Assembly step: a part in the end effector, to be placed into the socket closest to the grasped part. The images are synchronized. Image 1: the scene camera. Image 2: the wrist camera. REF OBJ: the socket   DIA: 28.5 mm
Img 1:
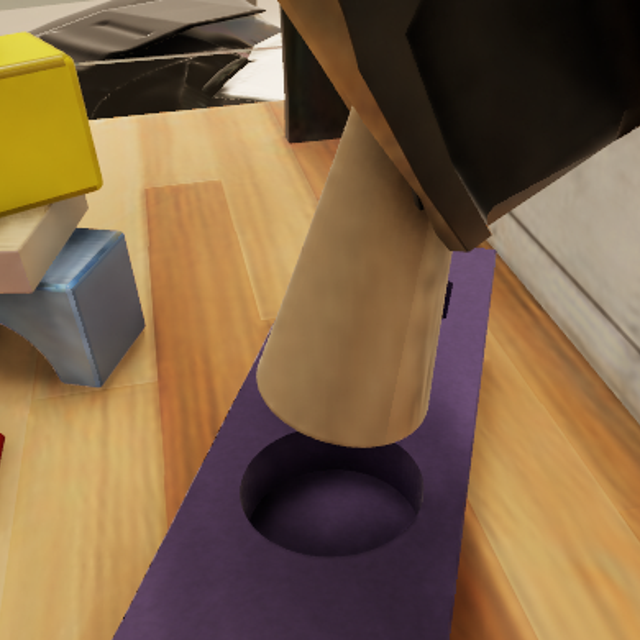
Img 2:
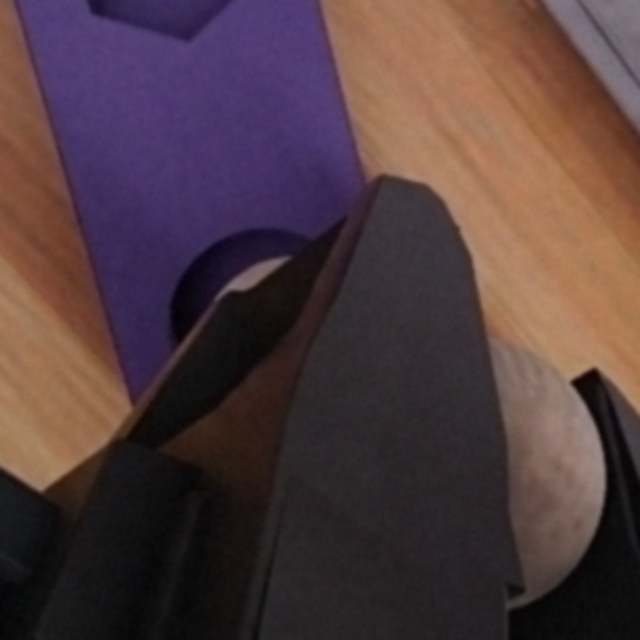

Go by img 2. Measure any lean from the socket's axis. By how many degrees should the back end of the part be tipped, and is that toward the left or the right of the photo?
12.4°, toward the left.
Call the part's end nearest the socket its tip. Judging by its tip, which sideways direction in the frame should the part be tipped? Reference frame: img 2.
Right
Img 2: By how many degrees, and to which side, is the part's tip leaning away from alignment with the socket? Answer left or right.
12.4 degrees, left
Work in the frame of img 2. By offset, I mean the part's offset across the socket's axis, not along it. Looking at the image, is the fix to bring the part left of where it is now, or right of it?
The fix is to bring it left.
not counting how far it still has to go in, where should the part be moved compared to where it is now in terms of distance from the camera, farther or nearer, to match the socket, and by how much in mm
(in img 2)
farther, 0.7 mm
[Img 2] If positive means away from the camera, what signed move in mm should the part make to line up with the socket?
+0.7 mm
